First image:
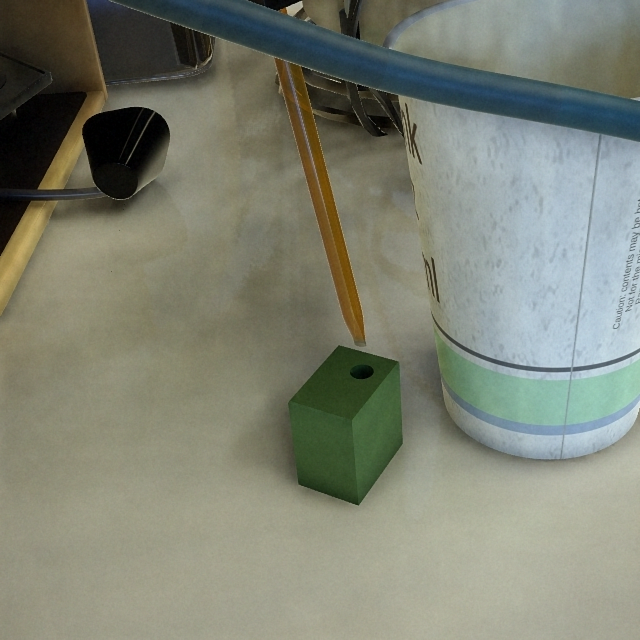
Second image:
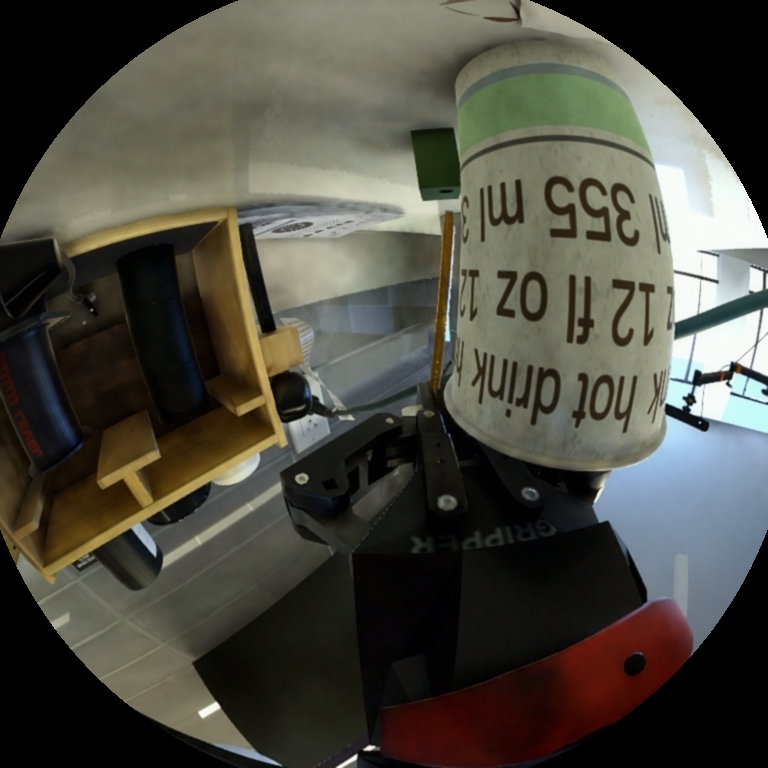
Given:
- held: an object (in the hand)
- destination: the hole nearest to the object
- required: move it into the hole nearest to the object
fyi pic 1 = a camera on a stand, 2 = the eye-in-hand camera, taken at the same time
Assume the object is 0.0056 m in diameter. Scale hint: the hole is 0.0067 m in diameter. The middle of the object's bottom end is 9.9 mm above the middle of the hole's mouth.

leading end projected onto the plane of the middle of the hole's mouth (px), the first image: (362, 373)
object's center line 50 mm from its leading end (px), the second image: (442, 310)
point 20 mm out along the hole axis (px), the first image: (357, 312)
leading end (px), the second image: (449, 210)
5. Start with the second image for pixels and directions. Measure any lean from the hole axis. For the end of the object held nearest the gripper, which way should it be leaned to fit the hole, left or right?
right
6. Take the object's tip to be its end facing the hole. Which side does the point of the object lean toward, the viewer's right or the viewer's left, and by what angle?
The viewer's right, 9°
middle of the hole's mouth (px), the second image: (446, 191)
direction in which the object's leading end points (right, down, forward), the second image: [0.02, -0.88, -0.47]
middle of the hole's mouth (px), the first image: (361, 371)
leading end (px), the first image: (360, 344)
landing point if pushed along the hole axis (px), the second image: (447, 191)
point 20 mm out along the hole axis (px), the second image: (450, 230)
